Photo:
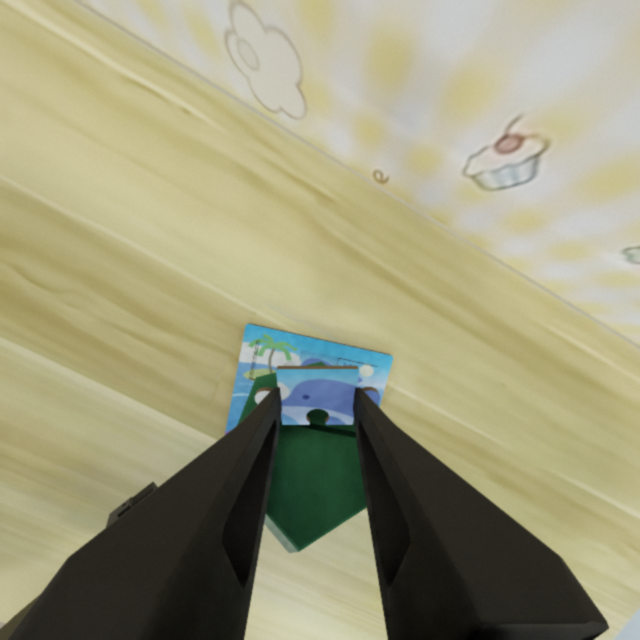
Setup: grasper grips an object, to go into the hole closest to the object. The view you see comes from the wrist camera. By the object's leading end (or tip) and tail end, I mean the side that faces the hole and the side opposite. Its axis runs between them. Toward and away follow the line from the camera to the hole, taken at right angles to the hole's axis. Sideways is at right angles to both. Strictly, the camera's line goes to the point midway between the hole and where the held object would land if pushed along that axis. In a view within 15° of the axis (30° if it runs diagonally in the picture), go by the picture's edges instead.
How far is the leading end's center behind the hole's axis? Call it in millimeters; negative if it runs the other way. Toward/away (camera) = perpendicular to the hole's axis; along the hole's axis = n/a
-3.1
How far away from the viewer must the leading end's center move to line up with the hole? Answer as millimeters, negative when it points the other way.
3.1
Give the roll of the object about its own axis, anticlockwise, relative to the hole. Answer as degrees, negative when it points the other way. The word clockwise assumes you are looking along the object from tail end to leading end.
5
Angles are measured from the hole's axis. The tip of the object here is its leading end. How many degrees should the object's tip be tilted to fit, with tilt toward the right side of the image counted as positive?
-16°
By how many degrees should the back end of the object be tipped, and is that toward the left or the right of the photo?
16°, toward the right.
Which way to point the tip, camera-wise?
Away from the camera.
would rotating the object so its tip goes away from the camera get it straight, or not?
yes
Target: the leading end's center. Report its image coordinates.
(317, 422)
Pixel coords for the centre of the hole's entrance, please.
(313, 426)
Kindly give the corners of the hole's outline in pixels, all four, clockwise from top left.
(262, 413), (364, 433), (364, 439), (260, 419)
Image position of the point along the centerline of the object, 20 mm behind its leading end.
(317, 396)
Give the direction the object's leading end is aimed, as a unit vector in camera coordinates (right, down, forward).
[0.00, 0.90, 0.44]
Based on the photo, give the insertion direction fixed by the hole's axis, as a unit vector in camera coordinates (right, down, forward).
[-0.20, 0.74, 0.64]
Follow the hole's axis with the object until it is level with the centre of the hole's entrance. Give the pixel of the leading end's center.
(313, 432)
